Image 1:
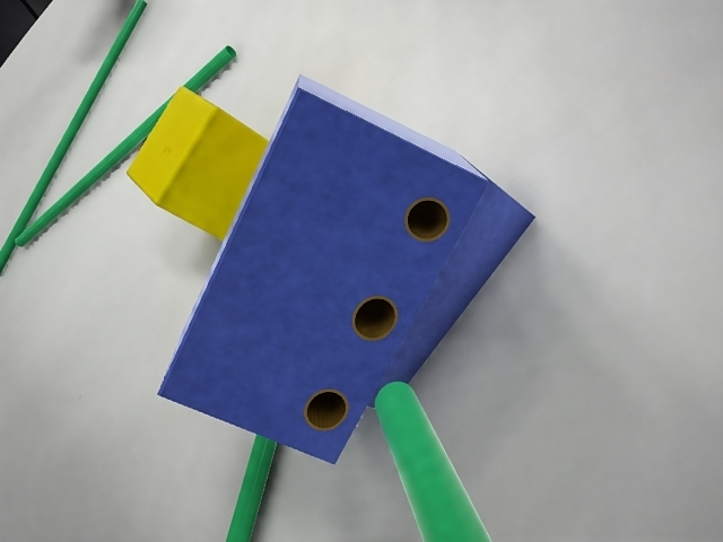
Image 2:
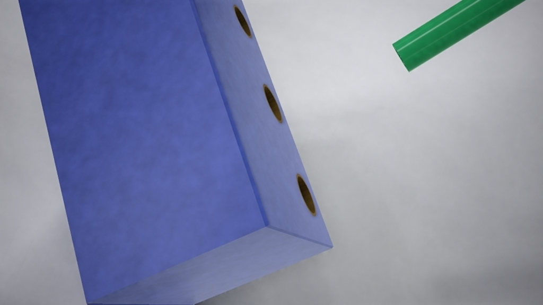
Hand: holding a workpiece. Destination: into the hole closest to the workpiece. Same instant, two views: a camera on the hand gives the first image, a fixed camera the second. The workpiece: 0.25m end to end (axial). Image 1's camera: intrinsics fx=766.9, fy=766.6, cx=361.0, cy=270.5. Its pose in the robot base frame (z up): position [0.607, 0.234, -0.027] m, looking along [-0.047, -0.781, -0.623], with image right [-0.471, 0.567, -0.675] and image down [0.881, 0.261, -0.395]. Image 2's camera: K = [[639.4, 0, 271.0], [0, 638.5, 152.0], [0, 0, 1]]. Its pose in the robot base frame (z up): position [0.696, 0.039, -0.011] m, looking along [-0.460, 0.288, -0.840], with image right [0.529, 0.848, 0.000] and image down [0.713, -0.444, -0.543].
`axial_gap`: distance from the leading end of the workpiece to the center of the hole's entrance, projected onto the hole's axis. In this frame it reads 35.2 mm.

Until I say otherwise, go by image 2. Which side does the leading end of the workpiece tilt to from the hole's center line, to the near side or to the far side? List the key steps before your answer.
If it were straight, the workpiece would be seen about 90° from end-on
It's seen about 92° from end-on
Its rear end leans 92 - 90 = 2° to the far side, so its leading end points to the near side
Answer: near side

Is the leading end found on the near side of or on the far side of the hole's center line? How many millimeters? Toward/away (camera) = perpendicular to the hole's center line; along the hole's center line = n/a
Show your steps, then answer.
Image 2: leading end at (400, 58), hole at (272, 103)
Image 1: leading end at (395, 401), hole at (374, 318)
Let g be the gap along the axis, d the offset away from image 2's camera, and s the offset downward in image 2
s ≈ 3.7 mm
In image 2 it looks 34.7 mm out along the axis: 0.98 g + 0.21 d = 34.7
In image 1 it looks 0.3 mm across the axis (right is positive): 0.97 d - 0.25 s = 0.3
Solving: g = 35.1 mm, d = 1.3 mm
Answer: far side, 1.3 mm

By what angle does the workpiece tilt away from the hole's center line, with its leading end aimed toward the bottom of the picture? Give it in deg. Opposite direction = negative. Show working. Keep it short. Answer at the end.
Leading end at (400, 58)
20 mm back along its center line: (470, 15)
If it were straight, that would be at (474, 23)
The difference has a component of 8.3 px toward the top of the picture
At about 3.99 px/mm, that's 8.3 / 3.99 = 2.1 mm
Its rear end leans asin(2.1 / 20) = 6° that way, so its leading end points toward the bottom of the picture
Answer: 6
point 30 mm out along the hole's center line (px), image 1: (387, 373)
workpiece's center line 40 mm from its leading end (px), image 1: (436, 504)
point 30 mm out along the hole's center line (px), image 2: (375, 54)
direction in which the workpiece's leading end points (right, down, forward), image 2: [-0.84, 0.50, 0.21]
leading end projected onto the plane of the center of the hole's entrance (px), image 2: (279, 115)
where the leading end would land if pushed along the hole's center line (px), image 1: (379, 332)
